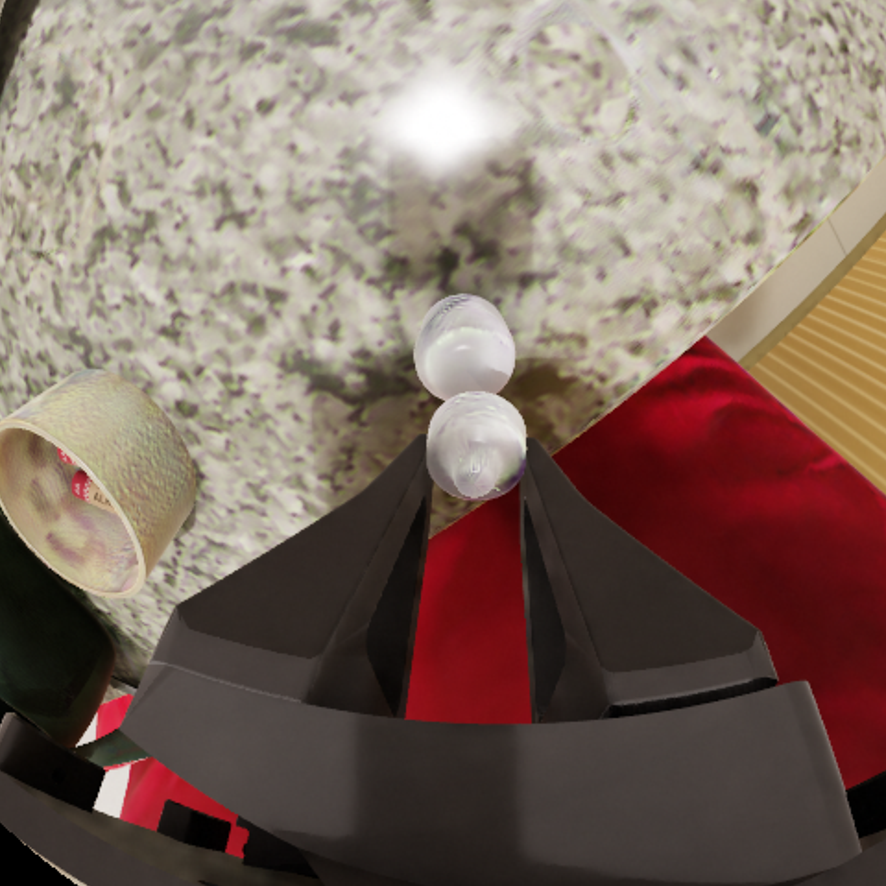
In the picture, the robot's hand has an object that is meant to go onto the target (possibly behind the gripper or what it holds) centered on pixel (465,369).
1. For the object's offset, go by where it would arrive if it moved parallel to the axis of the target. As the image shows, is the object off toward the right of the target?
Yes
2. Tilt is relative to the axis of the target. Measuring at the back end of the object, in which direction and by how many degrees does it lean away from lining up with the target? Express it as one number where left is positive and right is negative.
+5°
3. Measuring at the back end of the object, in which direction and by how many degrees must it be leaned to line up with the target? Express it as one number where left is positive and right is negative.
-5°
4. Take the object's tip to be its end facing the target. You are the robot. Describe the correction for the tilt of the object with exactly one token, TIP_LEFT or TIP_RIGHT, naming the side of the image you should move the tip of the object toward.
TIP_LEFT
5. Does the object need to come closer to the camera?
Yes.
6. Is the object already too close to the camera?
No
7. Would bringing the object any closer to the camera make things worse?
No
